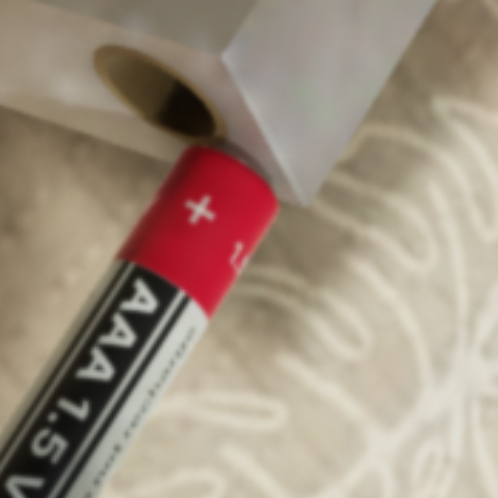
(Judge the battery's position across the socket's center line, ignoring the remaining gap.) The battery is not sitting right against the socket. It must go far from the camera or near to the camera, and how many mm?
Near to the camera, by 3 mm.
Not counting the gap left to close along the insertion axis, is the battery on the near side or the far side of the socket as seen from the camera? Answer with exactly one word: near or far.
far
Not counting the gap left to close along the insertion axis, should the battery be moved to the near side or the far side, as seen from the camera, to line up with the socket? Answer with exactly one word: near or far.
near
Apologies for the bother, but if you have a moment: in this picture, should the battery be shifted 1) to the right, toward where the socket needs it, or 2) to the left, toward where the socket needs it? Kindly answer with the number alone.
2
